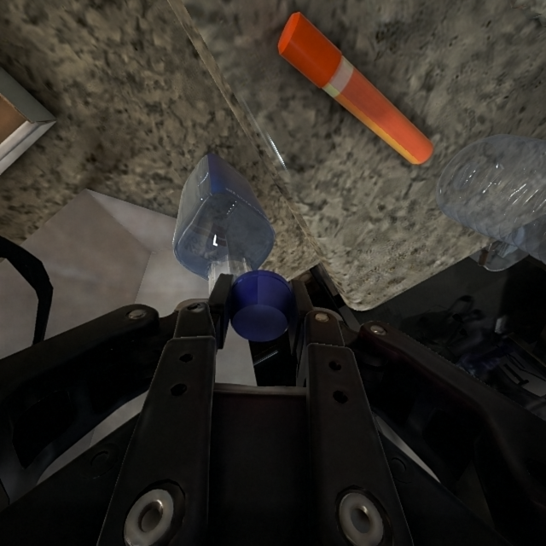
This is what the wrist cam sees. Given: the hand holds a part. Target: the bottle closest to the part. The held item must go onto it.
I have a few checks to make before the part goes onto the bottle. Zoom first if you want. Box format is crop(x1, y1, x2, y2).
crop(180, 200, 360, 380)
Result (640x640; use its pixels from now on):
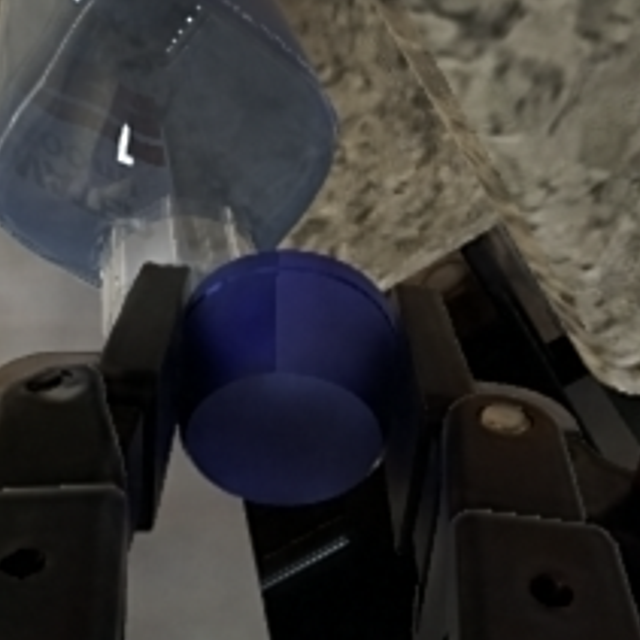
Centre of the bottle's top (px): [189, 324]
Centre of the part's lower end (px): [288, 331]
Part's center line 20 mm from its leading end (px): [284, 435]
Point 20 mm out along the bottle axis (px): [202, 421]
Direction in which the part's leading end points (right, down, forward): [-0.01, -0.60, 0.80]
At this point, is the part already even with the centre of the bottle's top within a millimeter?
No
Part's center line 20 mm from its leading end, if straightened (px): [317, 435]
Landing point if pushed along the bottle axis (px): [278, 293]
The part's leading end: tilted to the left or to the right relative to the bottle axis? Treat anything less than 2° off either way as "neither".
Right
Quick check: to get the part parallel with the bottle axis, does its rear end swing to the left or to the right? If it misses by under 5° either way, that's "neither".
Right
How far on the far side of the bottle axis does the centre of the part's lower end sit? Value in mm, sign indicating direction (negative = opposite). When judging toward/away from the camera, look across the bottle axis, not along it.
-3
